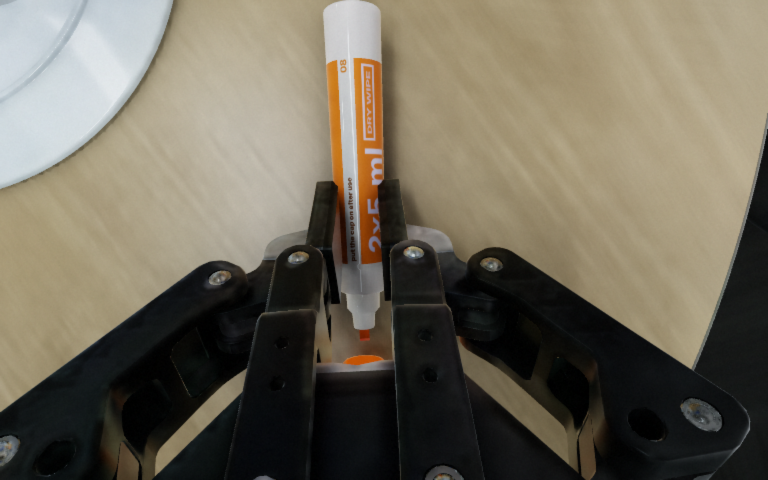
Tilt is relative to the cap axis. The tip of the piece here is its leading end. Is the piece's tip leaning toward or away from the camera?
It's leaning away from the camera.

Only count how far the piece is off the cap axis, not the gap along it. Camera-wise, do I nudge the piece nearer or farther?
farther

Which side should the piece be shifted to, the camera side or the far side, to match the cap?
The far side, 3.1 mm.

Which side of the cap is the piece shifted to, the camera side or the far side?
The camera side, 3.1 mm.
